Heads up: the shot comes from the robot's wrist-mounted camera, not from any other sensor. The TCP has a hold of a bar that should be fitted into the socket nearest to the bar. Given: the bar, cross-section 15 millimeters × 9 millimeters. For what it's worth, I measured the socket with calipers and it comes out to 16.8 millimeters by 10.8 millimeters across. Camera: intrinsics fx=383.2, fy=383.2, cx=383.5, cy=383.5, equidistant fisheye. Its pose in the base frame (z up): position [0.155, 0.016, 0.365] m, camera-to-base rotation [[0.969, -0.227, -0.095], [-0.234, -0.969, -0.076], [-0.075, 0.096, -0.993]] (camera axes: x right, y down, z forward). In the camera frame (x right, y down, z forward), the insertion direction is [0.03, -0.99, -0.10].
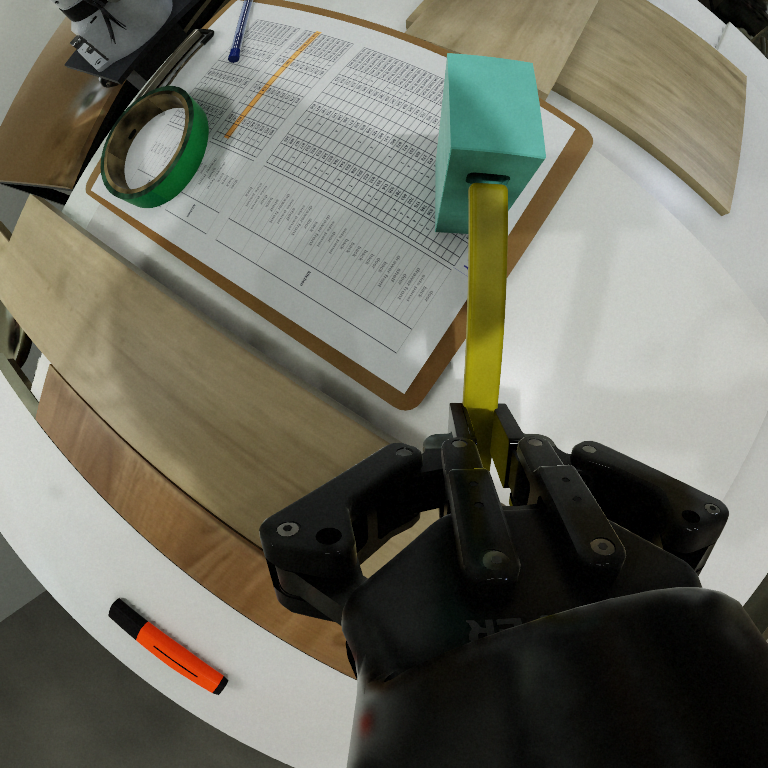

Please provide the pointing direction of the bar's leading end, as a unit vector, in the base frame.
[0.23, 0.94, 0.24]

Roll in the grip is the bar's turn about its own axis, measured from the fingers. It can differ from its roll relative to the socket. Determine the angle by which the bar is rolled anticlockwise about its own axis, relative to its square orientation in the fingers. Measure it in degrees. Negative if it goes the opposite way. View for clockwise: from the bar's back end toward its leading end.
+0.5

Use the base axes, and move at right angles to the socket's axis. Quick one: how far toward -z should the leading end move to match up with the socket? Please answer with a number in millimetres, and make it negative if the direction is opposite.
-2.1

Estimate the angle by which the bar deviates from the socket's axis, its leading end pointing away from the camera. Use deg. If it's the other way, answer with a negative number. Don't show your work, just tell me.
-14.1

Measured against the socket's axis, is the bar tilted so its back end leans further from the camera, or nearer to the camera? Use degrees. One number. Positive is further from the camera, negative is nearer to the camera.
+14.1

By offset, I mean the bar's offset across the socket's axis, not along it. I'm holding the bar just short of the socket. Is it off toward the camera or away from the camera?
It's off away from the camera.

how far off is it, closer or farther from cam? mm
farther, 2.2 mm

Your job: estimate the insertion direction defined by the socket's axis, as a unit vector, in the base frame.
[0.27, 0.96, 0.00]

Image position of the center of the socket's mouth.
[487, 179]

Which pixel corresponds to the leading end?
[487, 184]

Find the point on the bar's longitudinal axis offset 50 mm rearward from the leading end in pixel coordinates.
[486, 308]

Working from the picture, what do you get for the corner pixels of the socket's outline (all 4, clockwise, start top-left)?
[468, 171], [512, 176], [505, 186], [464, 183]

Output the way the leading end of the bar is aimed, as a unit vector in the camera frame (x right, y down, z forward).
[-0.01, -0.94, -0.34]

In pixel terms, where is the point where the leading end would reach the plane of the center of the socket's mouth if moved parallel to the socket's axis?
[487, 181]
